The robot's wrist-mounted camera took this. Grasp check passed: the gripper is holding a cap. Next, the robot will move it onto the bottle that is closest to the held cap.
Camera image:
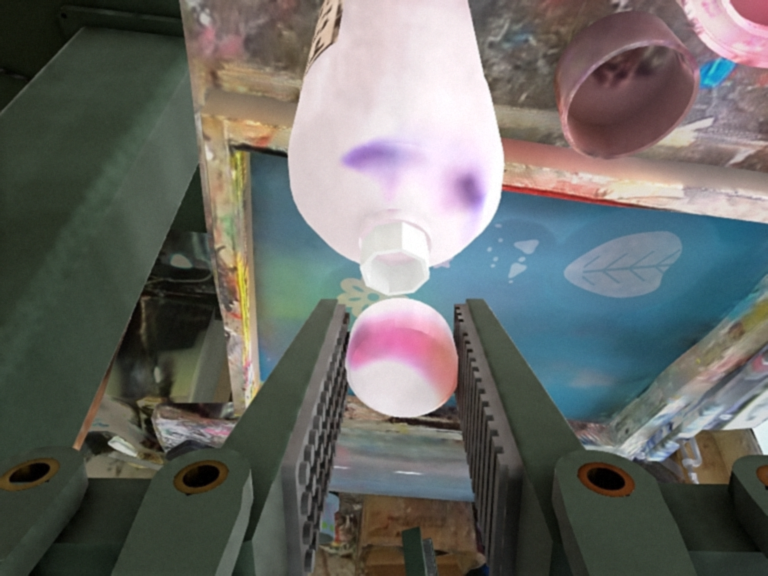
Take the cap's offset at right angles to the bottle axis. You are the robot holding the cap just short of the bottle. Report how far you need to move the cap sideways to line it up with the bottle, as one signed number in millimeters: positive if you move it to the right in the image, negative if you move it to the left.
-2.4 mm

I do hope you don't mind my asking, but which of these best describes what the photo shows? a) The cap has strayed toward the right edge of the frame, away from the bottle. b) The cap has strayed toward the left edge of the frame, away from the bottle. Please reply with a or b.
a

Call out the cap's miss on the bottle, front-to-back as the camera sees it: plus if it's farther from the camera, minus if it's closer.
-9.0 mm

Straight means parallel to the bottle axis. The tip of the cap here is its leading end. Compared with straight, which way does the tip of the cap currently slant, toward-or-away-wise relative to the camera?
Away from the camera

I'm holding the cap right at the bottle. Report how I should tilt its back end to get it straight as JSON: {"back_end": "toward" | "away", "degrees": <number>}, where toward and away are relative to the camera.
{"back_end": "away", "degrees": 30}

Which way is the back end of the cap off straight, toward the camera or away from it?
Toward the camera, by 30°.
